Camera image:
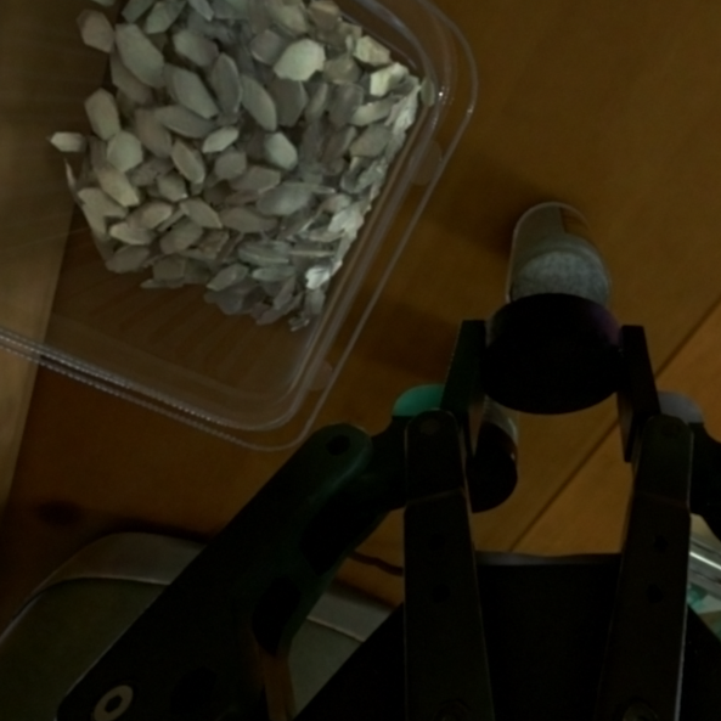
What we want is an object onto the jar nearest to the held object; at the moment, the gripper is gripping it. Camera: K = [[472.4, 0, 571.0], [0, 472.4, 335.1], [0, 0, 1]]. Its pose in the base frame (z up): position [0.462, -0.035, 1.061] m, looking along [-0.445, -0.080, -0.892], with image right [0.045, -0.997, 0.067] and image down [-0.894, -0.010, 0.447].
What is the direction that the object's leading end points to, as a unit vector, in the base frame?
[0.38, 0.02, -0.92]
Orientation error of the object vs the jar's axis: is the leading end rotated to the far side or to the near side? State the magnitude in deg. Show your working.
Leading end at [551, 343]
10 mm back along its center line: [552, 368]
If it were straight, that would be at [552, 358]
The difference has a component of 11.2 px to the far side
At about 2.92 px/mm, that's 11.2 / 2.92 = 3.8 mm
Its back end leans asin(3.8 / 10) = 22° that way, so its leading end points to the near side
Final answer: Near side, 22°
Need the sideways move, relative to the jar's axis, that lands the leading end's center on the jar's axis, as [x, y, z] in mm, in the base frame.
[0.3, -4.3, 0.0]
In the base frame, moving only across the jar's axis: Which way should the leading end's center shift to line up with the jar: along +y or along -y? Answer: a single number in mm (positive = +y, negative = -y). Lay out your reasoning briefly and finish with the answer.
Move right ≈ 4.3 mm, along [0.11, -0.99, 0.00]
Move to the far side ≈ 0.1 mm, along [-0.99, -0.11, 0.00]
y: 4.3 × -0.99 + 0.1 × -0.11 = -4.3 mm
Final answer: -4.3
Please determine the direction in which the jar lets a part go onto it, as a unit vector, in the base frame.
[0.00, 0.00, -1.00]
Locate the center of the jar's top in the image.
[559, 297]
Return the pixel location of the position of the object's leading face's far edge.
[556, 383]
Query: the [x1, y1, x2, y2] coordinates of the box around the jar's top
[512, 252, 605, 339]
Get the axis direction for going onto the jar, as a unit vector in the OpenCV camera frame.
[-0.07, -0.45, 0.89]
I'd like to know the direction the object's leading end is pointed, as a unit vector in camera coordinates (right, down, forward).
[-0.06, -0.76, 0.65]
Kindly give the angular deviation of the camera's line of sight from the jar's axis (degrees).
22°
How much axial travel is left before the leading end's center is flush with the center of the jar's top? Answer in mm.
37.1 mm
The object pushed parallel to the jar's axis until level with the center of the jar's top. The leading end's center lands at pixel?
[548, 298]
